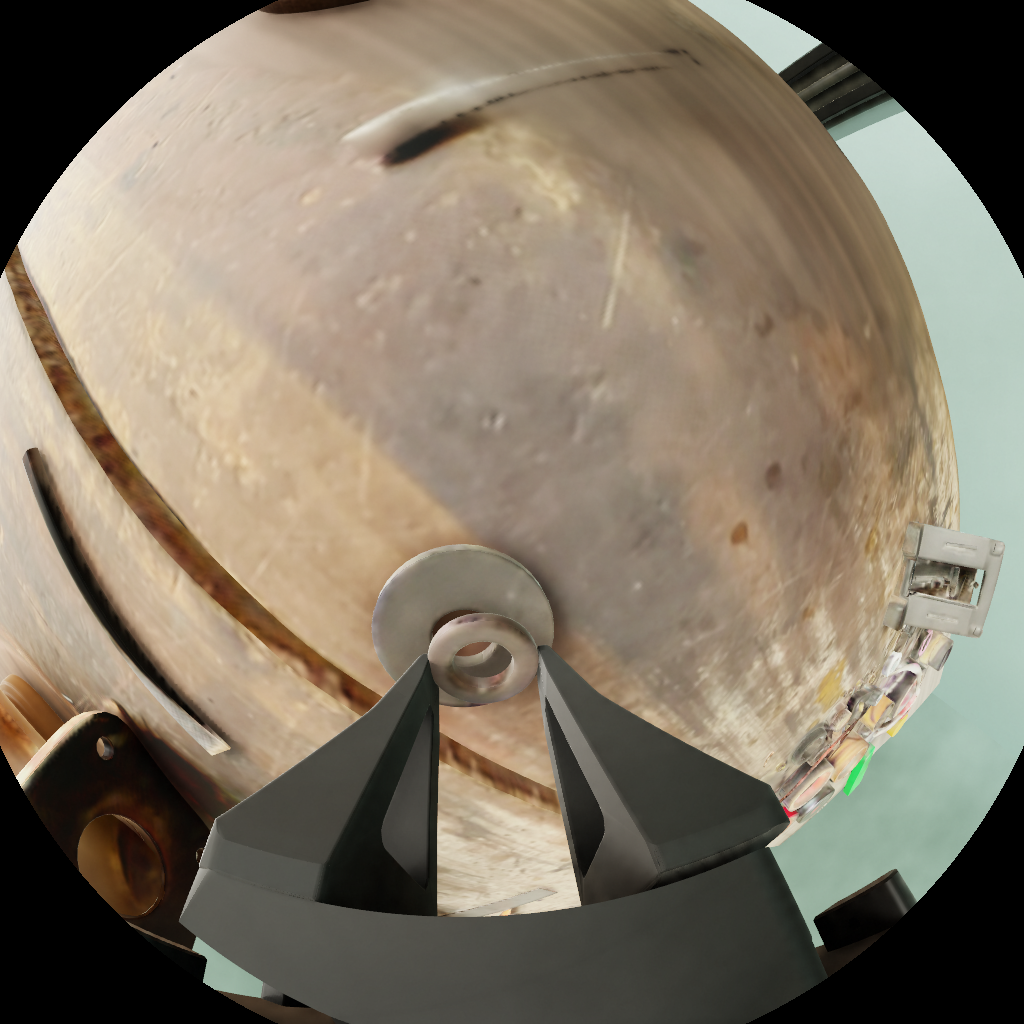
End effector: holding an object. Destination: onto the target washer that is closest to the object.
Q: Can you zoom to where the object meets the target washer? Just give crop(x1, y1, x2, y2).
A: crop(310, 430, 700, 820)
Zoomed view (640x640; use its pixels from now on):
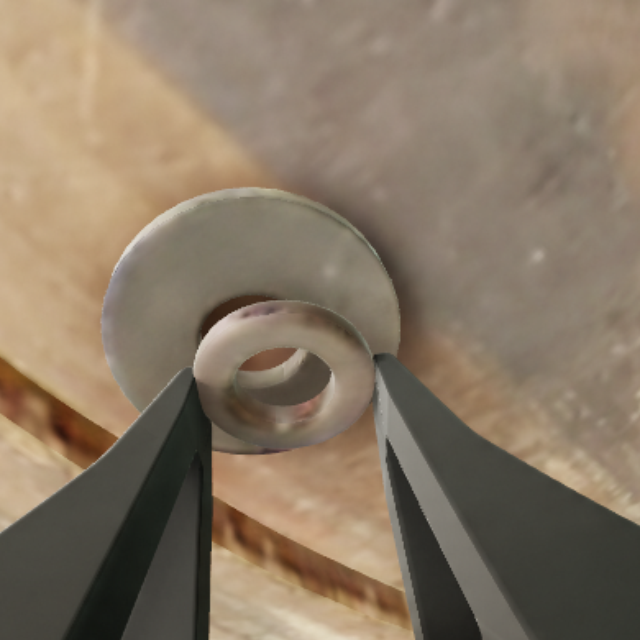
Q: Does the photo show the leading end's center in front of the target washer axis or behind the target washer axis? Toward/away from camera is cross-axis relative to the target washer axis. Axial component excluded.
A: Behind
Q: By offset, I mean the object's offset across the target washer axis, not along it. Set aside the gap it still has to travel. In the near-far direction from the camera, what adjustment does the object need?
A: Move it nearer the camera.
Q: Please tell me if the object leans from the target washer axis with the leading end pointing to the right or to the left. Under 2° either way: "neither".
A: Right
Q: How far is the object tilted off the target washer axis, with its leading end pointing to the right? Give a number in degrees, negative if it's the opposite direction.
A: 3.8
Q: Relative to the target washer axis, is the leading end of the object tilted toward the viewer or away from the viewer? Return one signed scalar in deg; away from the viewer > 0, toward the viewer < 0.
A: -6.3
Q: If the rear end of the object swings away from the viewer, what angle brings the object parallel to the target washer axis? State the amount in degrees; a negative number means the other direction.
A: -6.3
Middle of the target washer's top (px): (253, 343)
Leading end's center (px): (283, 371)
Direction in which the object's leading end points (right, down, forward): [-0.09, -0.36, 0.93]
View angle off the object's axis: 42.7°
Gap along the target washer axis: 8 mm
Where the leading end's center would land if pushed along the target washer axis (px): (280, 346)
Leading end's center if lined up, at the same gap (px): (255, 368)
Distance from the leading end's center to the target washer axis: 5 mm
